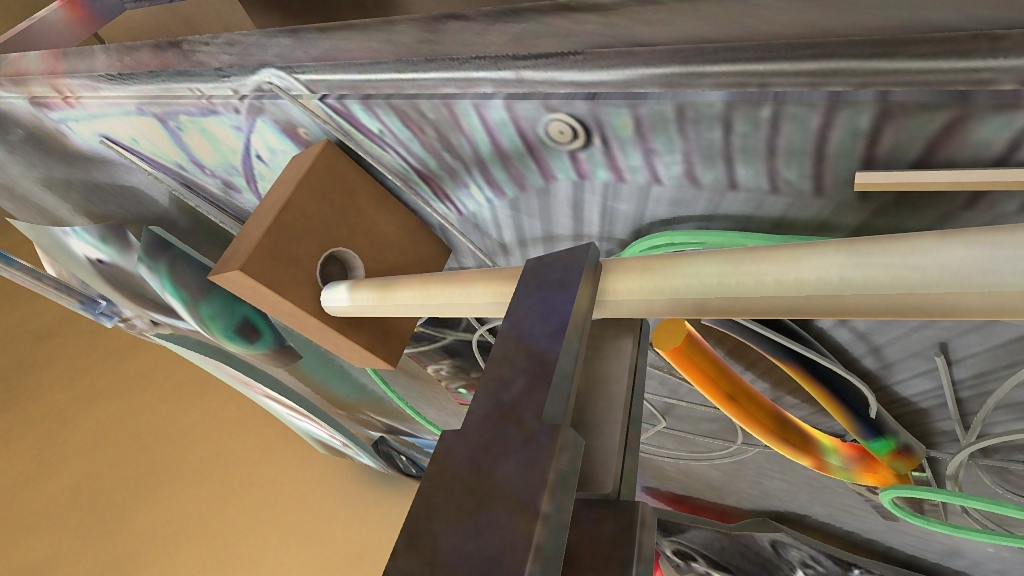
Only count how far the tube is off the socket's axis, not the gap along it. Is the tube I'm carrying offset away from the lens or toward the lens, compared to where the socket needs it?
It's offset toward the lens.
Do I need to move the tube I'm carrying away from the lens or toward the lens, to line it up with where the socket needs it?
I need to move it away from the lens.
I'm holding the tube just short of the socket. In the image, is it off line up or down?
down
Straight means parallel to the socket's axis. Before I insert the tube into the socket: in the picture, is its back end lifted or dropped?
Dropped
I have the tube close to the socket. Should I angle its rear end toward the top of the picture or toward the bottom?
Top
